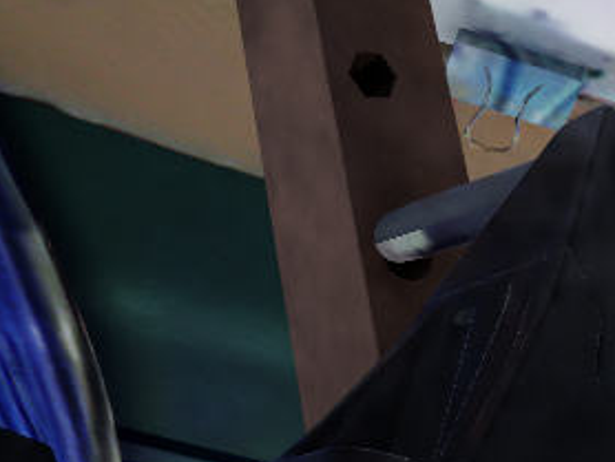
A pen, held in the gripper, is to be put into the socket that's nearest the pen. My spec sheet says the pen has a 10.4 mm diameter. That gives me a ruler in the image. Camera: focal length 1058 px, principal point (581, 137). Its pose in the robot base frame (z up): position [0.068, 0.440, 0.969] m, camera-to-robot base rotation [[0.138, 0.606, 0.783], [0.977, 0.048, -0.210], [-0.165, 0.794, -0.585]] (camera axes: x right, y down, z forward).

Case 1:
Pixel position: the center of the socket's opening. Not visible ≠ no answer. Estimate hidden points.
(408, 251)
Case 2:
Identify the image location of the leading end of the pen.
(393, 238)
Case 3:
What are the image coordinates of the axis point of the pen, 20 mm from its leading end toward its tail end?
(450, 219)
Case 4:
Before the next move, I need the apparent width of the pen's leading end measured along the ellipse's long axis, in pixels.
50 px
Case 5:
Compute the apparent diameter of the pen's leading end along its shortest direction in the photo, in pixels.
43 px
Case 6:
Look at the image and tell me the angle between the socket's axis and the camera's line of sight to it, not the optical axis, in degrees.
37°
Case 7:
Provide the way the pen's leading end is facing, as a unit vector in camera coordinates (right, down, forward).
[-0.63, 0.24, 0.74]
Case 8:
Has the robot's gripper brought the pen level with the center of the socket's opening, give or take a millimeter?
yes
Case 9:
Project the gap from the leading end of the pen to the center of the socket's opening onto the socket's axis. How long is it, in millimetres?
0.7 mm
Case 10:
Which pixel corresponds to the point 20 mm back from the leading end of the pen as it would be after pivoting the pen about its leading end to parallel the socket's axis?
(454, 205)
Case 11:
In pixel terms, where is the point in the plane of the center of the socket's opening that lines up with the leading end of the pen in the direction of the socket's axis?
(391, 239)
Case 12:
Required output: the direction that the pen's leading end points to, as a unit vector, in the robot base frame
[0.63, -0.76, -0.14]
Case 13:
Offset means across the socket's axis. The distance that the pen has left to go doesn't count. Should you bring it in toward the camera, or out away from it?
Out away from it
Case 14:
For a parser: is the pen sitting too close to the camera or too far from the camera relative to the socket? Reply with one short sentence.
It is too close to the camera.
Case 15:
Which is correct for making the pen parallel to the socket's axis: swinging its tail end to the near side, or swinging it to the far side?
far side
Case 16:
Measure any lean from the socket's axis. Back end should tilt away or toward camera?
away
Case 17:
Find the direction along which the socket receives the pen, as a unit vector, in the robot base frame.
[0.65, -0.76, 0.00]
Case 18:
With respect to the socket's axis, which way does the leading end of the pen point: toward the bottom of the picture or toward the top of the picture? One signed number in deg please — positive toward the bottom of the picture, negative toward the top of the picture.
-6
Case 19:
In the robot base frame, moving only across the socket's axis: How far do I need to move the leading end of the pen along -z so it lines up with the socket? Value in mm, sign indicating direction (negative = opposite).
-0.7
